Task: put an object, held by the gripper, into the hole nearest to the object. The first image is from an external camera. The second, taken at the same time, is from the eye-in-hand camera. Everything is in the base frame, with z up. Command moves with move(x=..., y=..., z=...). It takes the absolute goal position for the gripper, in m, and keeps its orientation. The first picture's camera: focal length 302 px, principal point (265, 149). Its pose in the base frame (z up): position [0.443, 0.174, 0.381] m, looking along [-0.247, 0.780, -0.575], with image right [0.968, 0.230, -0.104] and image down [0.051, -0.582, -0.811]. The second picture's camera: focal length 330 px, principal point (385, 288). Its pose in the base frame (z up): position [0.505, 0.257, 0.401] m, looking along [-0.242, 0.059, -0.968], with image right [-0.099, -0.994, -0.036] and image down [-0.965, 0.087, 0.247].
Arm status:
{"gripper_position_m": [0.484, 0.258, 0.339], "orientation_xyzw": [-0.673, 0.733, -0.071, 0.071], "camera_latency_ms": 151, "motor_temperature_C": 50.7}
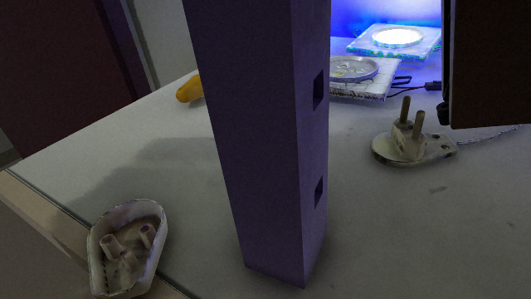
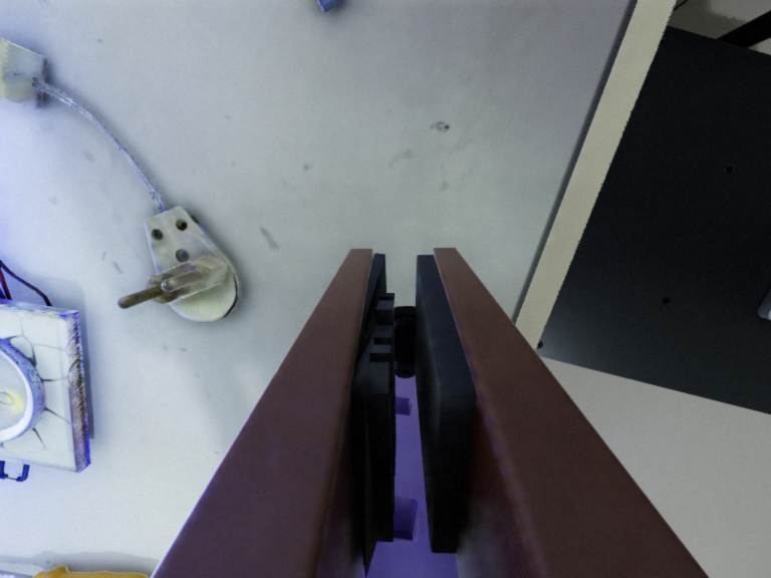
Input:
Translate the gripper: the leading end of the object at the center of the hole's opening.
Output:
move(x=0.450, y=0.263, z=0.344)
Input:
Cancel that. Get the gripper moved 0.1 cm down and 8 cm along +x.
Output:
move(x=0.564, y=0.258, z=0.338)
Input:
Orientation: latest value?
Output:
[-0.673, 0.733, -0.071, 0.071]
